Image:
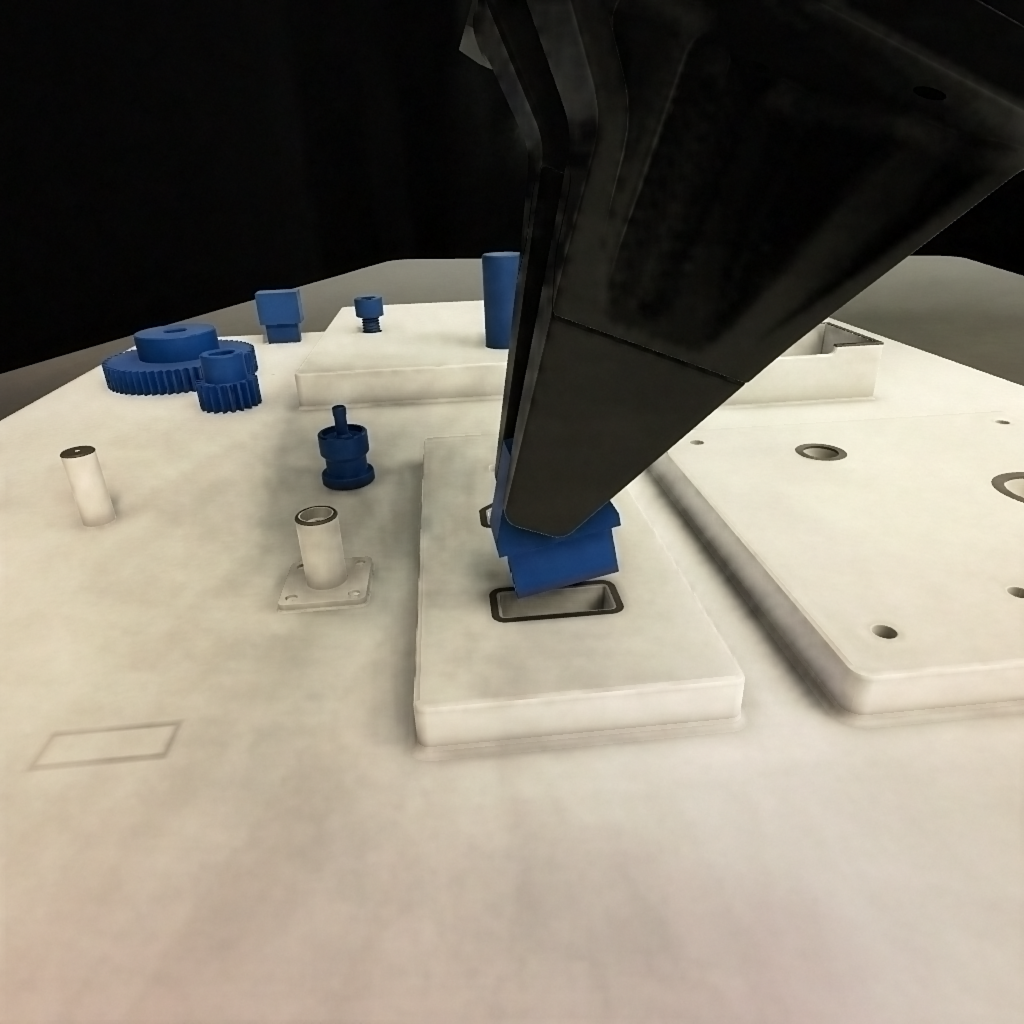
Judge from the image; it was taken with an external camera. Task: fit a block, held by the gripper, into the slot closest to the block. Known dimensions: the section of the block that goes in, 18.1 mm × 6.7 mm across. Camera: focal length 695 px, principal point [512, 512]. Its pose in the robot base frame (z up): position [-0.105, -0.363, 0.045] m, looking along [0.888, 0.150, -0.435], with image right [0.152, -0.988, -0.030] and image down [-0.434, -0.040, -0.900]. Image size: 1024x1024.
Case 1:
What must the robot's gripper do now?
Tilt the block's back end 10.6 degrees to the right, pivoting on its leading end. Twist it 2.9 degrees clockwise, as seen from its back end. Move the block 1.6 mm to the left and 1.0 mm toward the viewer. Then guide it straight in.
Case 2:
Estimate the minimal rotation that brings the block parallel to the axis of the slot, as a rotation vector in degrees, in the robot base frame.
[10, 2, 0]
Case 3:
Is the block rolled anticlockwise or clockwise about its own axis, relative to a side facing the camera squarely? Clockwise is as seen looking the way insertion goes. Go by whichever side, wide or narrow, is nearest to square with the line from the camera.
anticlockwise
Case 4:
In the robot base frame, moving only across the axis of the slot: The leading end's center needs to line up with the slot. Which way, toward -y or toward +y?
+y
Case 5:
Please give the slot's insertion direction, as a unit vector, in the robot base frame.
[0.00, 0.00, -1.00]
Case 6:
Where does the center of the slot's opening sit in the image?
[555, 600]
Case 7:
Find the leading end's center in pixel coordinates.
[564, 575]
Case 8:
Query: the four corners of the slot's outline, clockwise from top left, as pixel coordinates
[498, 593], [604, 584], [614, 607], [502, 616]
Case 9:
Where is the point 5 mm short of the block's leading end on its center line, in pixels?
[559, 551]
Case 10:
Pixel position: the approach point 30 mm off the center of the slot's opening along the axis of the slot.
[554, 440]
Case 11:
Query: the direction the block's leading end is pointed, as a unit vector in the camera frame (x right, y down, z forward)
[0.21, 0.88, 0.42]
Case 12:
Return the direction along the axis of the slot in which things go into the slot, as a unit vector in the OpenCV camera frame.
[0.03, 0.90, 0.43]
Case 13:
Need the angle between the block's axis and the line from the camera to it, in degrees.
58.8
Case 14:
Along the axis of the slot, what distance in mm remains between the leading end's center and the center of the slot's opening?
4.5 mm
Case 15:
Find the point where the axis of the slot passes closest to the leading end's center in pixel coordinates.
[555, 578]
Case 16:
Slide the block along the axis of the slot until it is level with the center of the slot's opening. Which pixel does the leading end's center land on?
[564, 597]
